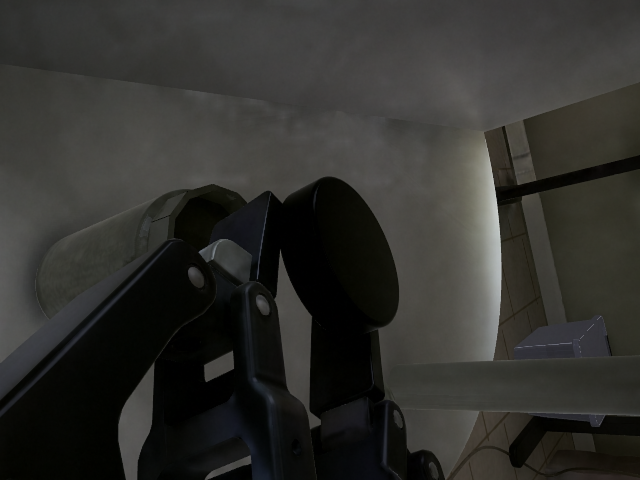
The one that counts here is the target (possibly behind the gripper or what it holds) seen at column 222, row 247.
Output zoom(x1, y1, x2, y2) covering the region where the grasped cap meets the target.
zoom(110, 70, 500, 460)
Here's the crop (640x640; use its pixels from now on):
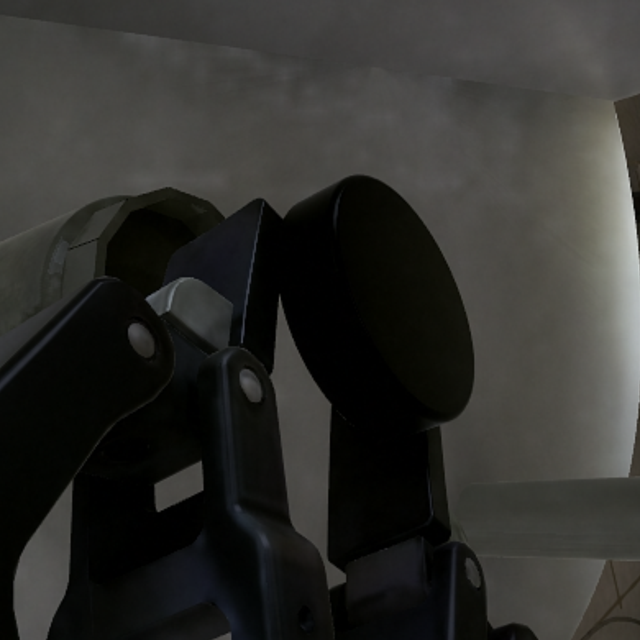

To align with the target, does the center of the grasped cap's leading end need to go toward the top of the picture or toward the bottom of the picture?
Up

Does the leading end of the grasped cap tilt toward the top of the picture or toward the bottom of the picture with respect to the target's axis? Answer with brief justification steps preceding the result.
Leading end at [355, 316]
10 mm back along its center line: [402, 296]
If it were straight, that would be at [400, 307]
The difference has a component of 10.0 px toward the top of the picture
At about 5.83 px/mm, that's 10.0 / 5.83 = 1.7 mm
Its rear end leans asin(1.7 / 10) = 10° that way, so its leading end points toward the bottom of the picture
Final answer: Down

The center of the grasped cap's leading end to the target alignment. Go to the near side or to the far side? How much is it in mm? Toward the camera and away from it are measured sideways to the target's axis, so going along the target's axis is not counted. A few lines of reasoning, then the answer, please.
Leading end at [355, 316], target at [184, 291]
Gap along the axis ≈ 27.8 mm
Pushed straight on, it lands at [249, 338]
Its miss has a component of 52.1 px to the far side
Scale that way ≈ 3.92 px/mm
Offset = 52.1 / 3.92 = 13.3 mm
Final answer: 13.3 mm to the near side

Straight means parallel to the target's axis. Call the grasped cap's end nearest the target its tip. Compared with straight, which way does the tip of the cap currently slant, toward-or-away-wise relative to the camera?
Toward the camera

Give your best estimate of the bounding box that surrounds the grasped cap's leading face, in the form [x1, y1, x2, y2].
[274, 200, 423, 441]

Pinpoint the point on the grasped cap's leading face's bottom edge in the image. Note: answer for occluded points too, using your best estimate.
[403, 437]

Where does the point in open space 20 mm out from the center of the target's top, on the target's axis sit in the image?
[258, 271]

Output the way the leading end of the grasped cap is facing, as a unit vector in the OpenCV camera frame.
[-0.81, 0.37, 0.46]

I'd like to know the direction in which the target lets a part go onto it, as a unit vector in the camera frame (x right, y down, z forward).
[-0.75, 0.18, 0.63]

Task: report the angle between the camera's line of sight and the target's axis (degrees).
40
